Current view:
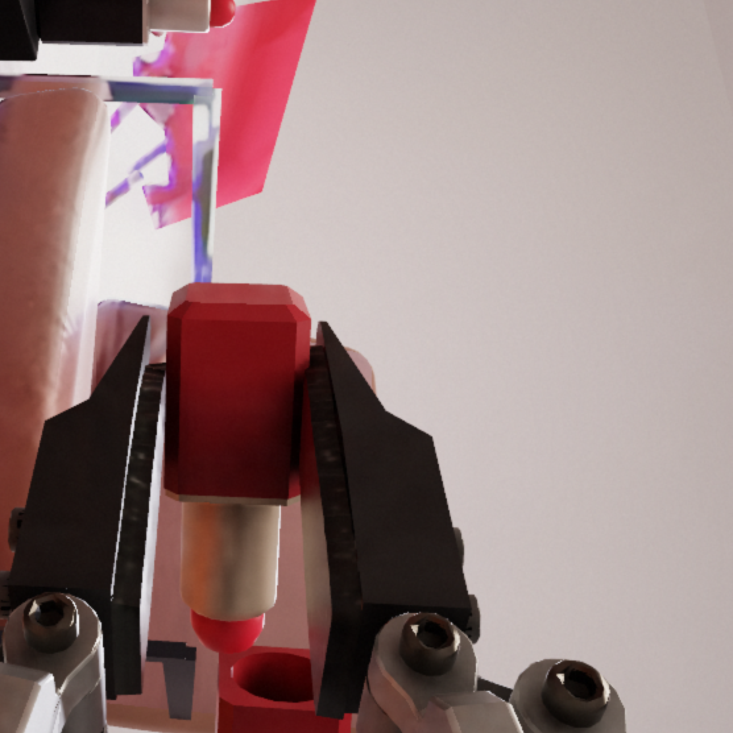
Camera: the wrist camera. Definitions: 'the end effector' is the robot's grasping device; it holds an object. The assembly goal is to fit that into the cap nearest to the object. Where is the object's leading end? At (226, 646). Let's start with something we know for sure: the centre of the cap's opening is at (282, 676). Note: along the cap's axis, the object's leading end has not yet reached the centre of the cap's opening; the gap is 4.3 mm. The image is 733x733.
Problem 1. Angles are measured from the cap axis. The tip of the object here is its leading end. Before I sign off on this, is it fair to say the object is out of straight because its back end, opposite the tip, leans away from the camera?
No

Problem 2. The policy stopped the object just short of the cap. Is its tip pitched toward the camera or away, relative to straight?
Its tip is pitched away from the camera.

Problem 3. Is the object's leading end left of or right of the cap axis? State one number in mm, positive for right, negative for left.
-9

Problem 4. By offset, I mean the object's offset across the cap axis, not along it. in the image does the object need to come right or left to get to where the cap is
right

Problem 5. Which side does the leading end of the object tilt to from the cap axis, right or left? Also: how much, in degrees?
0.6° right
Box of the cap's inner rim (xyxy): [231, 652, 333, 702]
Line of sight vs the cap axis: 62.9°
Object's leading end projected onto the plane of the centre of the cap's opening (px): (224, 671)
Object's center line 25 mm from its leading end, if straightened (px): (233, 499)
